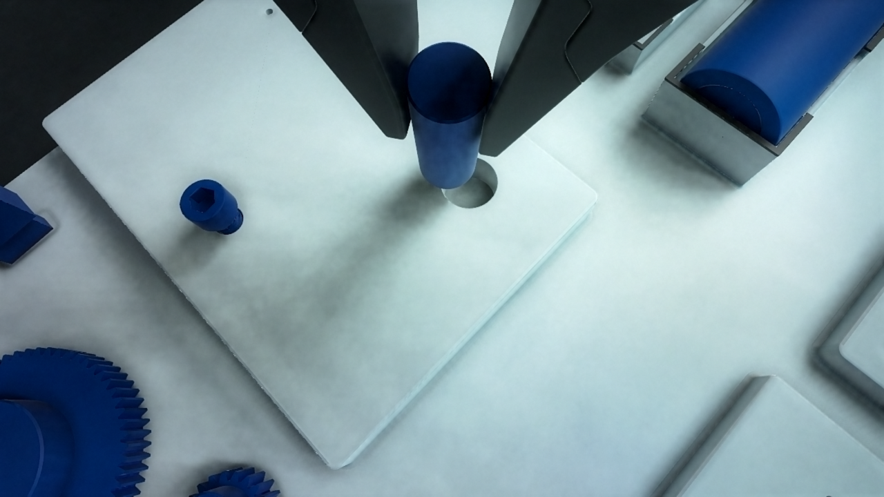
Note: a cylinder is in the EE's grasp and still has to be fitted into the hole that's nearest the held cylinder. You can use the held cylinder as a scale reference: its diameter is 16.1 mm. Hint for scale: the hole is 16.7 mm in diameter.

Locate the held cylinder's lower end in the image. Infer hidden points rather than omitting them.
(447, 162)
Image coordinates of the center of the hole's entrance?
(469, 182)
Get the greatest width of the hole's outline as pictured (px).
56 px
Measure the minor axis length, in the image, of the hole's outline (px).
51 px
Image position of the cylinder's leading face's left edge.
(419, 163)
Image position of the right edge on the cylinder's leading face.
(475, 160)
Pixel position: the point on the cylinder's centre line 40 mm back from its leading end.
(448, 102)
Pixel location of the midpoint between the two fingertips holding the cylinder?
(453, 127)
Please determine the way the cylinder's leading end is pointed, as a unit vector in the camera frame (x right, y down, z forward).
[0.01, 0.13, 0.99]
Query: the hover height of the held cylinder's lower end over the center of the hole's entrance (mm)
8.0 mm
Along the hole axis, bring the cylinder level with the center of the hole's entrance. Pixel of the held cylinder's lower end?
(448, 174)
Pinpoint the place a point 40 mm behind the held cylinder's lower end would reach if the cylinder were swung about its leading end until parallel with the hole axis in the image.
(439, 68)
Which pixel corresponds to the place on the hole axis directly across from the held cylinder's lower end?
(469, 169)
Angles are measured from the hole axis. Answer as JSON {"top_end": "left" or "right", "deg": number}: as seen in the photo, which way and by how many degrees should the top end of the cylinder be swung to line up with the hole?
{"top_end": "left", "deg": 2.3}
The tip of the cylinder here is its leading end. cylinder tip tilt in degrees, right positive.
-2.3
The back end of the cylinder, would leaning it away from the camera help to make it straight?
Yes
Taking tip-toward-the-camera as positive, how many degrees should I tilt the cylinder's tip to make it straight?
11.2 degrees
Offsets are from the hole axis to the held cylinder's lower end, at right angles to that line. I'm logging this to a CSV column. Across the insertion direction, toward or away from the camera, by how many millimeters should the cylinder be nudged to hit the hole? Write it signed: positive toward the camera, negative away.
2.7
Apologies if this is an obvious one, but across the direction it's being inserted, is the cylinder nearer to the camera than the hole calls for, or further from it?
further
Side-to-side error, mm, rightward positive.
-6.0 mm
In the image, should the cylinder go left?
No
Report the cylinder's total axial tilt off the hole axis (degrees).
11.4 degrees
